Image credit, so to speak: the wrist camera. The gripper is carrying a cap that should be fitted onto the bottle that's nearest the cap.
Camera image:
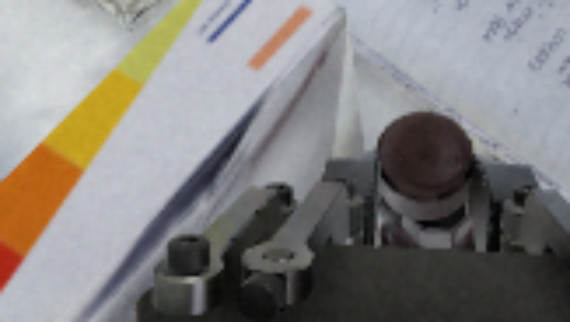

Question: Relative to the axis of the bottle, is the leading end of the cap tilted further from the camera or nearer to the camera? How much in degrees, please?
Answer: 0°
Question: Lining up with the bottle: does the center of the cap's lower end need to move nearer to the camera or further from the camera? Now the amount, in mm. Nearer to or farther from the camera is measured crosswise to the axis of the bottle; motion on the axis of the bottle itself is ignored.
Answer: 1.5 mm nearer
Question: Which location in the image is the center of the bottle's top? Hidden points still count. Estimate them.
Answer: (438, 199)
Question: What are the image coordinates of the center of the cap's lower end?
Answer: (424, 176)
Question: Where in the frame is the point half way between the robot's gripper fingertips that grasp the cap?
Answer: (423, 160)
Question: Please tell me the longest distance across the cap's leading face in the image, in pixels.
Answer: 95
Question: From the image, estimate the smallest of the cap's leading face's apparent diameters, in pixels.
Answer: 87
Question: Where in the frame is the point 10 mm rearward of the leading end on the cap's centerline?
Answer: (425, 161)
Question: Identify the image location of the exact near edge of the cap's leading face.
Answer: (419, 221)
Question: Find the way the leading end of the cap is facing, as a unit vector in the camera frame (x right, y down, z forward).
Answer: [-0.02, 0.57, 0.82]
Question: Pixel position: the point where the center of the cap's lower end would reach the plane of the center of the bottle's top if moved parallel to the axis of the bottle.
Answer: (422, 193)
